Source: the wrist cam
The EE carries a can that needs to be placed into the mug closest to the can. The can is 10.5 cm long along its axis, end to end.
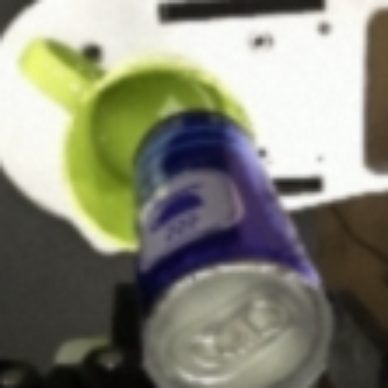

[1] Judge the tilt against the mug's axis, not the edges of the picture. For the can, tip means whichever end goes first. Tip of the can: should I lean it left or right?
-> Right.
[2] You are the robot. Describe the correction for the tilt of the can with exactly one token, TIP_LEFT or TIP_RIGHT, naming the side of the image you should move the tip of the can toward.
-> TIP_RIGHT
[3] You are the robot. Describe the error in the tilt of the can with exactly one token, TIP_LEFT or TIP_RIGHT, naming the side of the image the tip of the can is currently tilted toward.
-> TIP_LEFT
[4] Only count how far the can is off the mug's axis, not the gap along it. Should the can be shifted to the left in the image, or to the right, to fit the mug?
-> It should be shifted to the left.
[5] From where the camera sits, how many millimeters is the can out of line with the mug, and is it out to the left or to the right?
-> 14.9 mm, to the right
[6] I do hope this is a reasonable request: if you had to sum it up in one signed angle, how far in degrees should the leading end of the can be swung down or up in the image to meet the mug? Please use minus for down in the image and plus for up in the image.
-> -12°
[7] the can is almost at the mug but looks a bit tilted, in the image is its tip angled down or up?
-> its tip is angled up.
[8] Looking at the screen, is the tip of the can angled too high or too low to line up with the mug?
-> Too high
